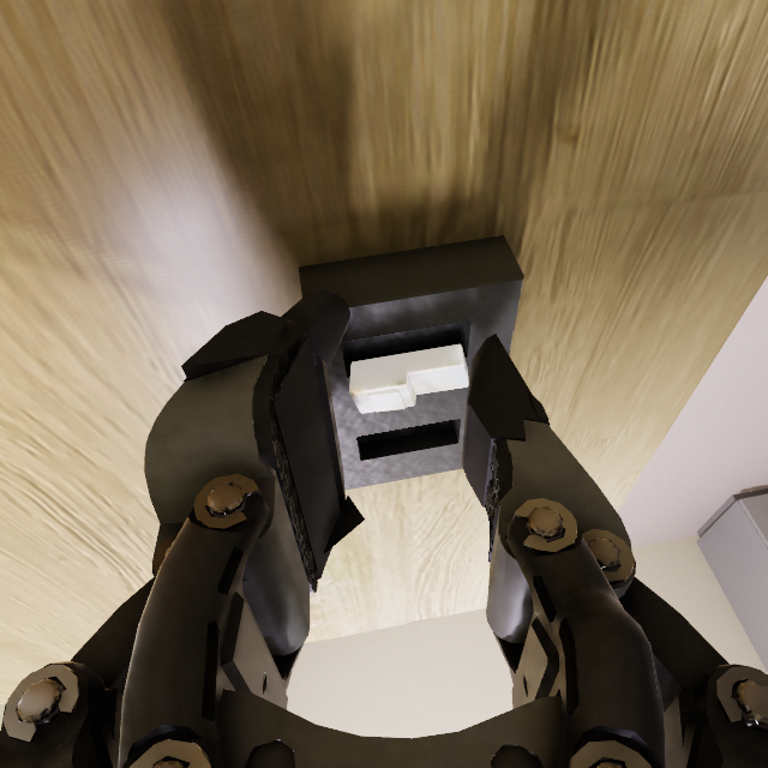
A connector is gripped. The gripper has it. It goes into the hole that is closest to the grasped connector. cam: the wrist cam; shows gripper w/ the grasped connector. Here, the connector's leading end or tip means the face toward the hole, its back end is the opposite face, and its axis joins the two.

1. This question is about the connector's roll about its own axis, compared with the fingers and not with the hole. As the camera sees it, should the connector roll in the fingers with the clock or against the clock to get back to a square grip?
with the clock
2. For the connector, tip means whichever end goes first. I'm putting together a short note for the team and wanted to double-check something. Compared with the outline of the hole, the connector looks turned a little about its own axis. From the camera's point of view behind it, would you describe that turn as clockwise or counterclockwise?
Counterclockwise
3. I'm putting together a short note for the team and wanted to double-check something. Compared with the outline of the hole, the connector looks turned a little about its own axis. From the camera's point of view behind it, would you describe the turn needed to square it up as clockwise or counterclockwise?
Clockwise
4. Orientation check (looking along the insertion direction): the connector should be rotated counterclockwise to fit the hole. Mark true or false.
False
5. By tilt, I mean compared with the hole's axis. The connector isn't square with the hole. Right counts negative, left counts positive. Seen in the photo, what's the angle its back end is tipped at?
11°
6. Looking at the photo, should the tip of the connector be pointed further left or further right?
It should be pointed further left.
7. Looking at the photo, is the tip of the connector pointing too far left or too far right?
It's pointing too far right.
